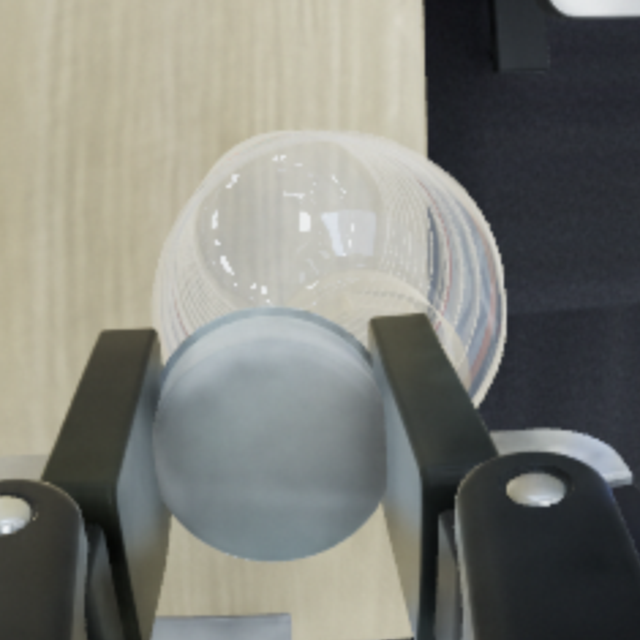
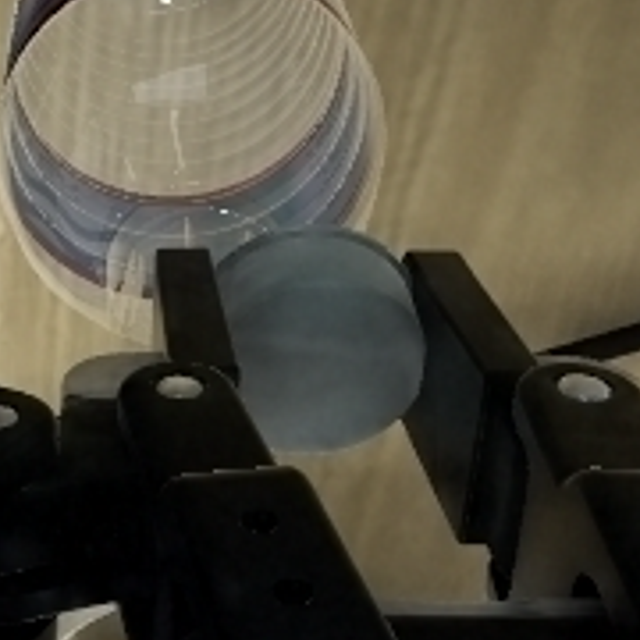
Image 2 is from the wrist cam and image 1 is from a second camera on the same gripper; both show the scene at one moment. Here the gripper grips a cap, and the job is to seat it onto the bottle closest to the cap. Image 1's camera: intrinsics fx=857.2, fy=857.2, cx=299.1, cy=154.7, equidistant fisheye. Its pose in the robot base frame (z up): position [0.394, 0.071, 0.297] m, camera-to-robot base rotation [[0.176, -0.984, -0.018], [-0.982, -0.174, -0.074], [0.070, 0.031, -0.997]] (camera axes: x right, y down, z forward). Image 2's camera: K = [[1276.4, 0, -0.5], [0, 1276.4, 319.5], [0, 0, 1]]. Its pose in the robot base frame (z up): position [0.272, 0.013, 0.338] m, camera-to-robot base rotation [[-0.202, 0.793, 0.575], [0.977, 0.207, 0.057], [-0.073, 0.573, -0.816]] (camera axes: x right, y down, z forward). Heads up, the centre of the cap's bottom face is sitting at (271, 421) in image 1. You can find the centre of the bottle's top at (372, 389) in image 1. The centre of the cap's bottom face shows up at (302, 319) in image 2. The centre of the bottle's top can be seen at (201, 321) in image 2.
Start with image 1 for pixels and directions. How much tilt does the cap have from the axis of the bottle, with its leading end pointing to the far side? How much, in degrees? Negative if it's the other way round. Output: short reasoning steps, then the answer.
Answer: If it were straight, the cap would be seen about 20° from end-on
It's seen about 20° from end-on
Its rear end leans 20 - 20 = 0°
Answer: 0
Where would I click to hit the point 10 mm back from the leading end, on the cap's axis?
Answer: (272, 452)
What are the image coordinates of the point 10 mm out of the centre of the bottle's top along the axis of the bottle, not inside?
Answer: (386, 415)
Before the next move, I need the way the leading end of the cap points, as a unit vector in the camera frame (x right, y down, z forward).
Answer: [-0.05, -0.05, 1.00]
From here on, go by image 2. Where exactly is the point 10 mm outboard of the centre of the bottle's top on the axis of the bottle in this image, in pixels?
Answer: (206, 365)
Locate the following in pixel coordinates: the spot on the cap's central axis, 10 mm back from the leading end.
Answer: (314, 364)
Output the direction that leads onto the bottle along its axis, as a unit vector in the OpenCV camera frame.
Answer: [0.07, -0.57, 0.82]
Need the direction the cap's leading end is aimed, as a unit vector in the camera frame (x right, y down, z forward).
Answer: [0.05, -0.56, 0.83]
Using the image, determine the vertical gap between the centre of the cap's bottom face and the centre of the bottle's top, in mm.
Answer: 2.5
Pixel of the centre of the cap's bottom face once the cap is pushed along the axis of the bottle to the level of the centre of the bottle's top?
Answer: (300, 309)
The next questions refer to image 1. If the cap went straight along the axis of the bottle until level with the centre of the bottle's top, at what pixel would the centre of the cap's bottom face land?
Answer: (270, 414)
